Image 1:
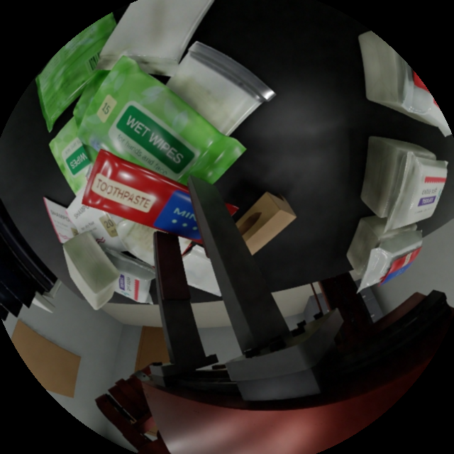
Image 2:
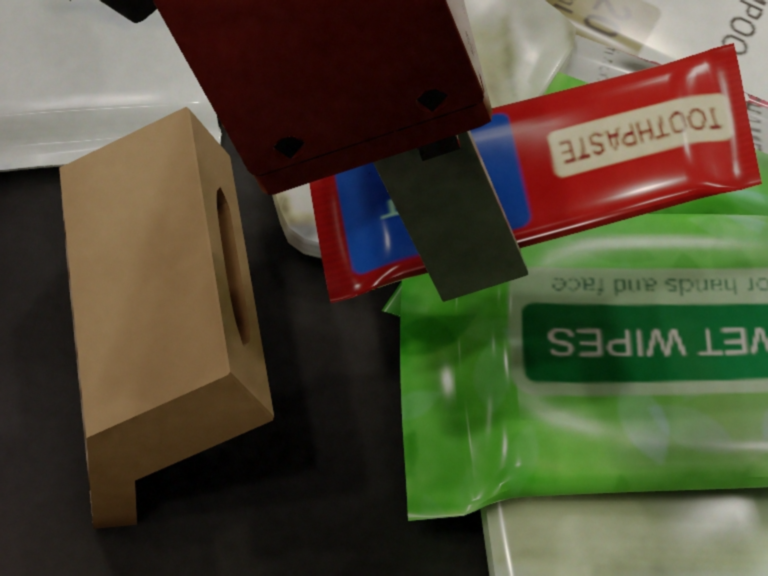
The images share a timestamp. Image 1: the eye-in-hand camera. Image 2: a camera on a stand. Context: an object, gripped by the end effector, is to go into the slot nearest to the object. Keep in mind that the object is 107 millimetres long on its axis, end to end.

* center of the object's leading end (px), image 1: [220, 227]
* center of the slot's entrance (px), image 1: [241, 231]
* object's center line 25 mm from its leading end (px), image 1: [193, 218]
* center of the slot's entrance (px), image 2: [232, 264]
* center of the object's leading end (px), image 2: [315, 227]
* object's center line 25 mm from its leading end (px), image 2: [418, 198]
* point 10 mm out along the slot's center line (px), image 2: [269, 247]
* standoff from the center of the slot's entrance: 21 mm
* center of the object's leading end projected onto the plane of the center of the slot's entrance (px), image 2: [238, 262]
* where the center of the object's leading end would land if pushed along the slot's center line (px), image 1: [236, 230]

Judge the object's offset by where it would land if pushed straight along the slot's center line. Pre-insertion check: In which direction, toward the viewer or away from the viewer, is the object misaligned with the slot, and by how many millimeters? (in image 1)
Away from the viewer, 6 mm

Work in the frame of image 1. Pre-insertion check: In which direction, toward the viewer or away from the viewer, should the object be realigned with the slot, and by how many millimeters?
Toward the viewer, 6 mm

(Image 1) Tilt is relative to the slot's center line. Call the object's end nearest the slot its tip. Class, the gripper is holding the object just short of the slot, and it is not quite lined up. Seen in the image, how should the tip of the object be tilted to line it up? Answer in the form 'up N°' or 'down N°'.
up 10°

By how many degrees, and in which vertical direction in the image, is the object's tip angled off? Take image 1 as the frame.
10° down

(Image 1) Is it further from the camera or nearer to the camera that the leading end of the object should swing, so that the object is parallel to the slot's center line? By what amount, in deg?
9° further

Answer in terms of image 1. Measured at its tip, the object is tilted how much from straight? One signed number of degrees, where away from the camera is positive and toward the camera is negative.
-9°
